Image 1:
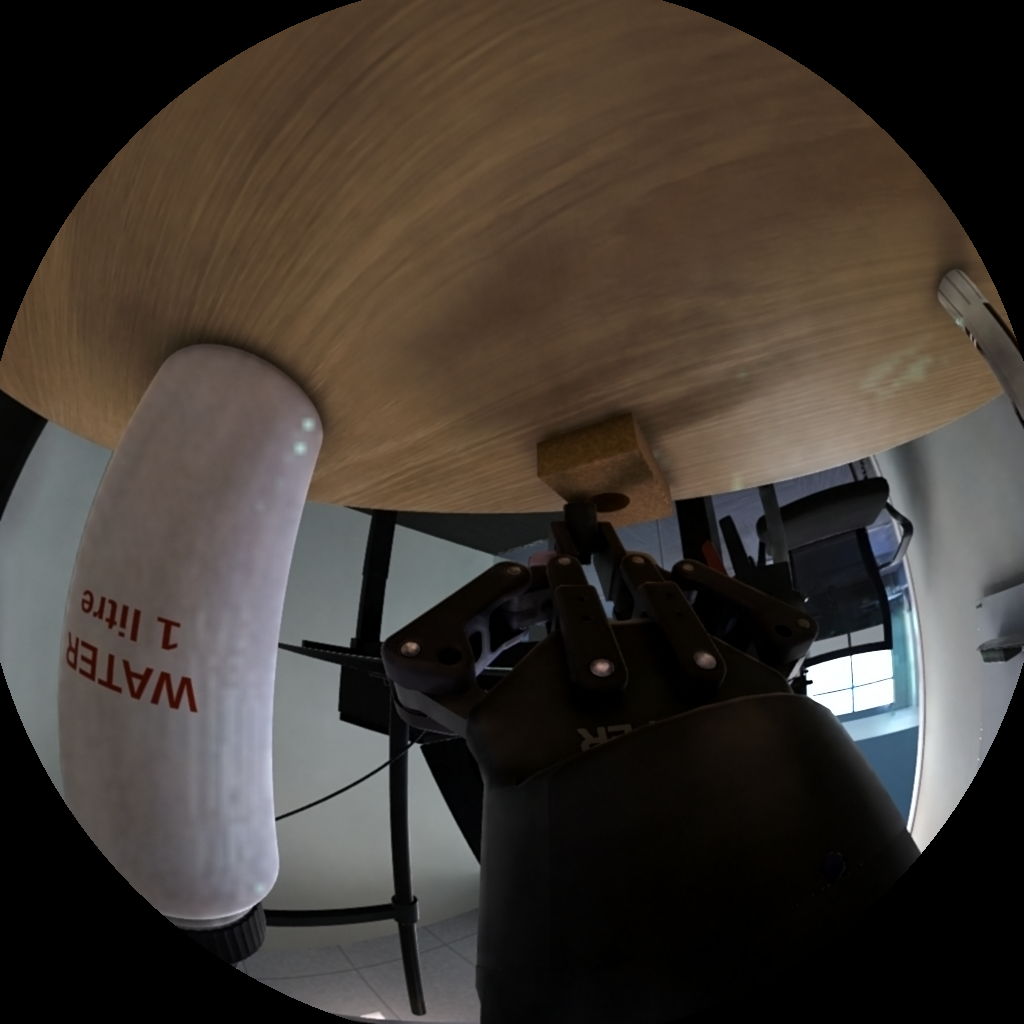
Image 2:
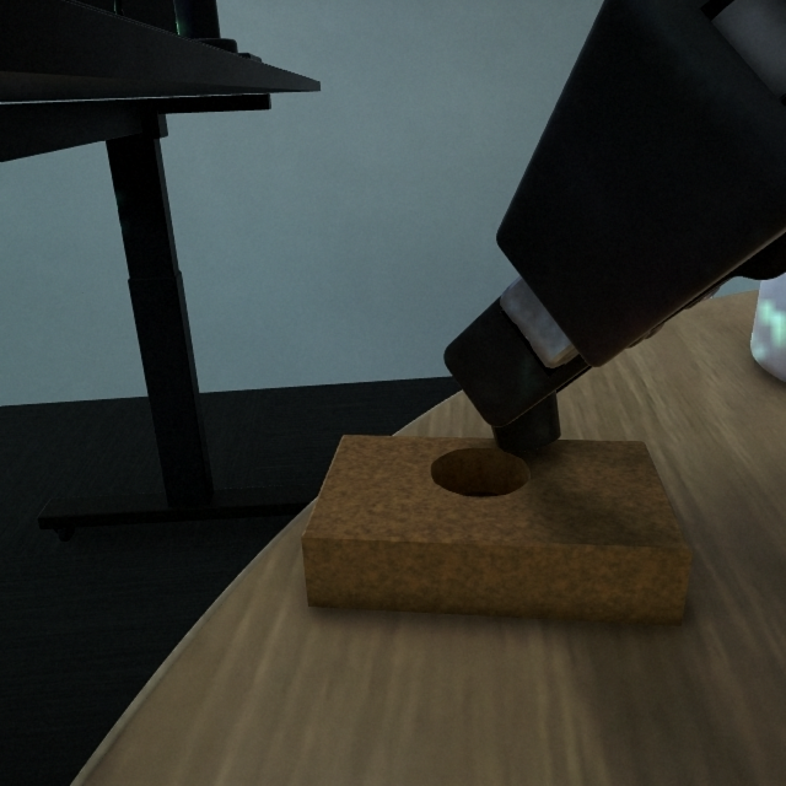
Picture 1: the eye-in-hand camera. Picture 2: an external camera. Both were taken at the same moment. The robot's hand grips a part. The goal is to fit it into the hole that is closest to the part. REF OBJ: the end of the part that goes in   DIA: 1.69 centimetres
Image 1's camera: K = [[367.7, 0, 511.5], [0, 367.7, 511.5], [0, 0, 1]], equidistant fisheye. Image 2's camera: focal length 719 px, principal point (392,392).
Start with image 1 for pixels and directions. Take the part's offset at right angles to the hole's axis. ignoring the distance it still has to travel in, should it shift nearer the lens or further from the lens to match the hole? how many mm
further from the lens, 7.2 mm
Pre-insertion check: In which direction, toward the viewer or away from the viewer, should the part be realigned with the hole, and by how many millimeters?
Away from the viewer, 7.2 mm
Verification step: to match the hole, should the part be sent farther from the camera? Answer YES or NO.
YES
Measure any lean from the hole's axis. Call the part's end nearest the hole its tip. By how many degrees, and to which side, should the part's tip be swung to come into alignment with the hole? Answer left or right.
3 degrees, left
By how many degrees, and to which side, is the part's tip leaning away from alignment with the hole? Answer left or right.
3 degrees, right
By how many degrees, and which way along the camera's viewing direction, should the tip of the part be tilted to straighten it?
14° away from the camera
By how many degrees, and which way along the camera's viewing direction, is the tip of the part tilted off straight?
14° toward the camera
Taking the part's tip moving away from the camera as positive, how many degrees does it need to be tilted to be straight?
14°
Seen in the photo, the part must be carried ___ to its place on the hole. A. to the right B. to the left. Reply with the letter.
A
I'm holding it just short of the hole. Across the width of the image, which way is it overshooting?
To the left.
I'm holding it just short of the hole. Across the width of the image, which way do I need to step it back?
To the right.
